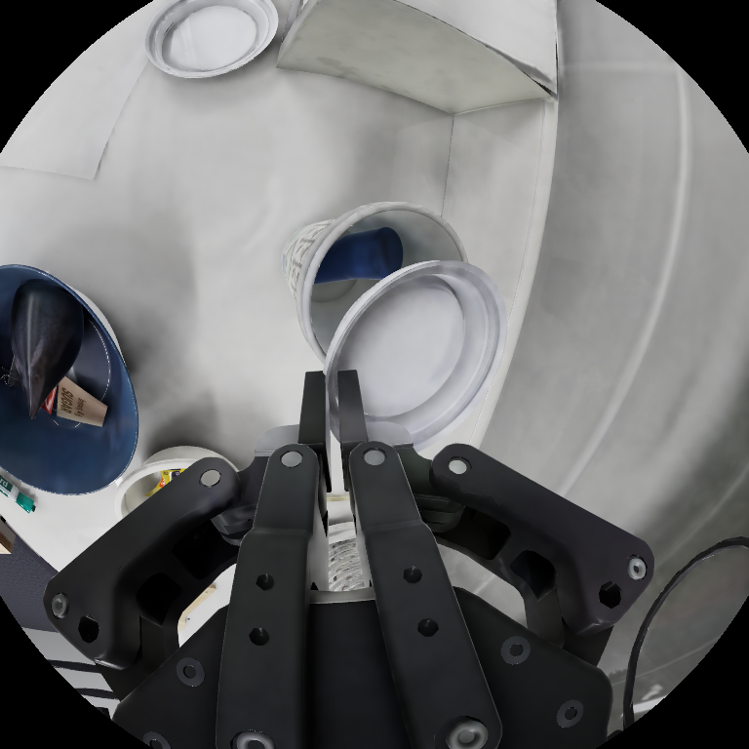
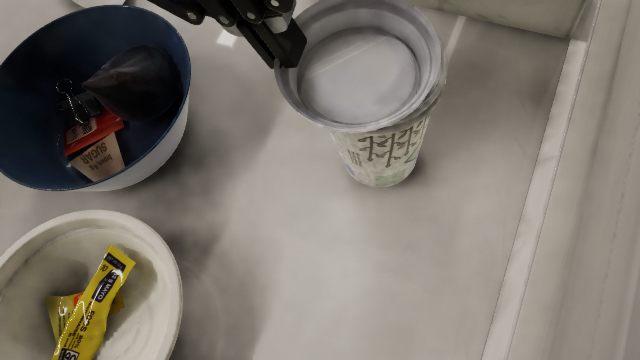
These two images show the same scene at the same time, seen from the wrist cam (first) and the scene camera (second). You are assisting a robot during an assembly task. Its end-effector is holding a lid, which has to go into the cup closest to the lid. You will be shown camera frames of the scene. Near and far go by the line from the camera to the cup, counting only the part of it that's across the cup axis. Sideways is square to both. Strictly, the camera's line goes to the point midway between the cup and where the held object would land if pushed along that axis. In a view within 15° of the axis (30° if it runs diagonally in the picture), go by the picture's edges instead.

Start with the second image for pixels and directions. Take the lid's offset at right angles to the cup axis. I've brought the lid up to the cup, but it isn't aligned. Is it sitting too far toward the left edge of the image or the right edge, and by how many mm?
The left edge, 9.7 mm

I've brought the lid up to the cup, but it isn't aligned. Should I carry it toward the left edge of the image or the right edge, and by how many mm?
The right edge, 9.7 mm

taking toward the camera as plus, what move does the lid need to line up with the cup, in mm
-17.6 mm
